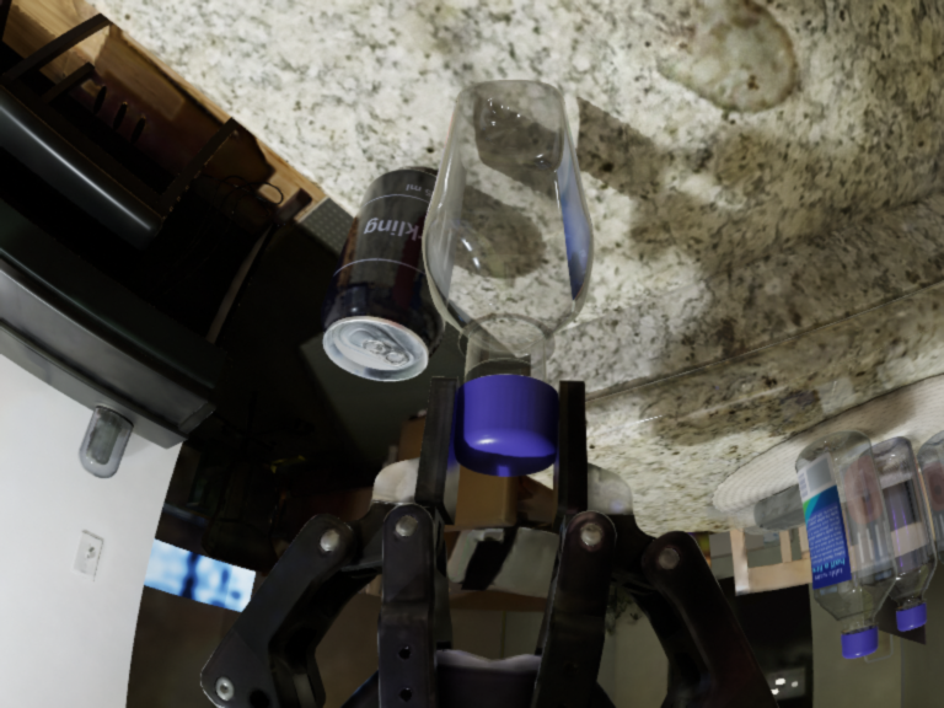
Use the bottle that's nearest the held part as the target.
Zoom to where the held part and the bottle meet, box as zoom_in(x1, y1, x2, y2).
zoom_in(410, 310, 590, 490)
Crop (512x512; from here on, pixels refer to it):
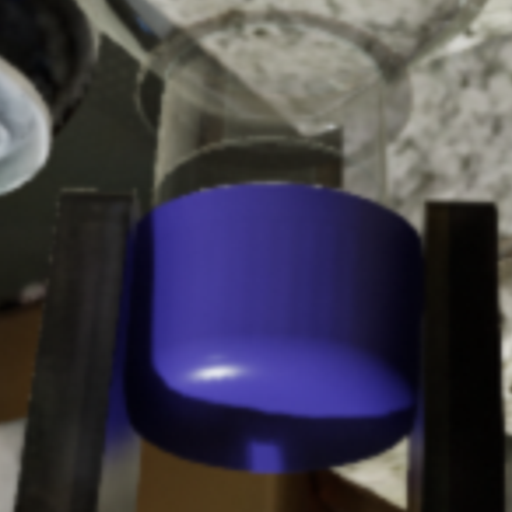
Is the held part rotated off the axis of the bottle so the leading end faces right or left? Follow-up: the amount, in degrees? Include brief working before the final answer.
Leading end at (275,255)
20 mm back along its center line: (270,436)
If it were straight, that would be at (268,435)
The difference has a component of 2.3 px right
At about 10.32 px/mm, that's 2.3 / 10.32 = 0.2 mm
Its back end leans asin(0.2 / 20) = 1° that way, so its leading end points left
Answer: Left, 1°
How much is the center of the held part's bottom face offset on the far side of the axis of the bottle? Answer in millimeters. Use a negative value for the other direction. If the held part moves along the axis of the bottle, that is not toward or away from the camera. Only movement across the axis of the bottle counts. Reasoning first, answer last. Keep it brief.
Leading end at (275,255), bottle at (270,209)
Gap along the axis ≈ 6.6 mm
Pushed straight on, it lands at (277,201)
Its miss has a component of 7.9 px to the near side
Scale that way ≈ 4.73 px/mm
Offset = 7.9 / 4.73 = 1.7 mm
Answer: -1.7
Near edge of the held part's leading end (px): (278,179)
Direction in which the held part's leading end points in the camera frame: [0.06, -0.84, 0.55]
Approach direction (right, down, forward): [0.07, -0.83, 0.56]
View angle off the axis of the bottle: 60°
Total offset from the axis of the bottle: 1.8 mm
